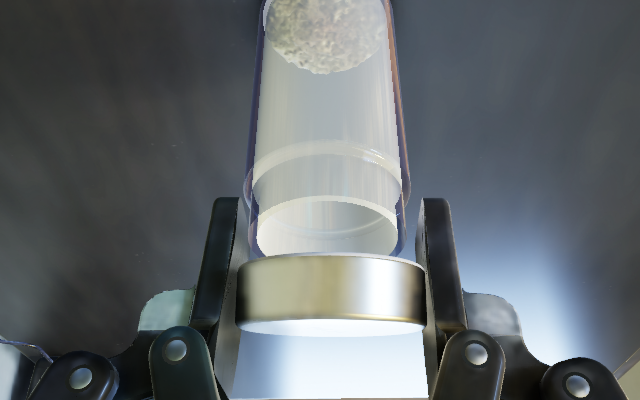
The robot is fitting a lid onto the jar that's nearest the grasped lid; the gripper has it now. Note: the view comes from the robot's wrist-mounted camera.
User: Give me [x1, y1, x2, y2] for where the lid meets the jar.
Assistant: [200, 50, 550, 400]
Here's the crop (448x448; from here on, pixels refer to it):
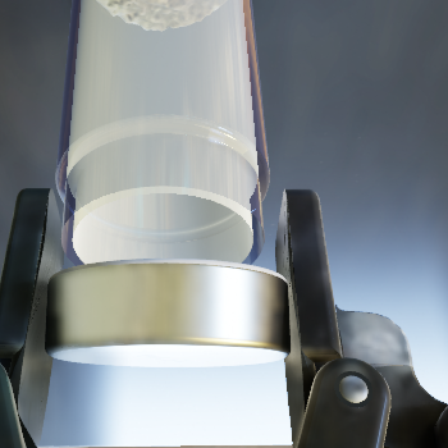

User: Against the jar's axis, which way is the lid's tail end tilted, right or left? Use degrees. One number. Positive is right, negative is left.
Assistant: -1

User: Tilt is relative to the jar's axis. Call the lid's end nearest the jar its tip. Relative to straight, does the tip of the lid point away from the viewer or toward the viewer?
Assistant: toward

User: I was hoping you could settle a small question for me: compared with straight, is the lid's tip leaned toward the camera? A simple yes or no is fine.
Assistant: Yes
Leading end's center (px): (167, 283)
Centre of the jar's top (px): (162, 193)
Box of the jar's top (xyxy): [60, 127, 267, 246]
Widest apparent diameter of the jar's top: 207 px
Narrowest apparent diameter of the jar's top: 118 px
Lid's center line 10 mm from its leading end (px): (167, 337)
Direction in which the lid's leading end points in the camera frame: [0.01, -0.95, 0.30]
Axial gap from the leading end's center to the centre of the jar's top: 21 mm
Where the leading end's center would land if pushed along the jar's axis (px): (166, 192)
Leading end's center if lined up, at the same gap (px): (162, 284)
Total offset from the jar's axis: 1 mm
